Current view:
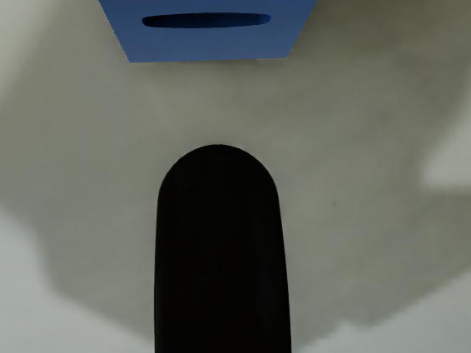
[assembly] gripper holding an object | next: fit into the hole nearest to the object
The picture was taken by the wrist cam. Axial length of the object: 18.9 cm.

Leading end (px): (218, 147)
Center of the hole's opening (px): (207, 20)
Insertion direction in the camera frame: [-0.08, -1.00, 0.04]
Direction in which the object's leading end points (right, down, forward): [-0.06, -0.92, 0.40]
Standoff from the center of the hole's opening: 21.9 mm
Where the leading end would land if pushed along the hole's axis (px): (208, 20)
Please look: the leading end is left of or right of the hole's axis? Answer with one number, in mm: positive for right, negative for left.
0.1
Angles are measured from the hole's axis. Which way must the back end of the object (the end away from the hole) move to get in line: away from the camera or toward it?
Away from the camera
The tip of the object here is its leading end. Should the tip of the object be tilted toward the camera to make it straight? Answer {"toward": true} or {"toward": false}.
{"toward": true}
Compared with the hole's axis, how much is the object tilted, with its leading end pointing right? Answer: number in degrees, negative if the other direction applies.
3
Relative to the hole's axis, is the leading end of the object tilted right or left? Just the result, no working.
Right
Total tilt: 21°
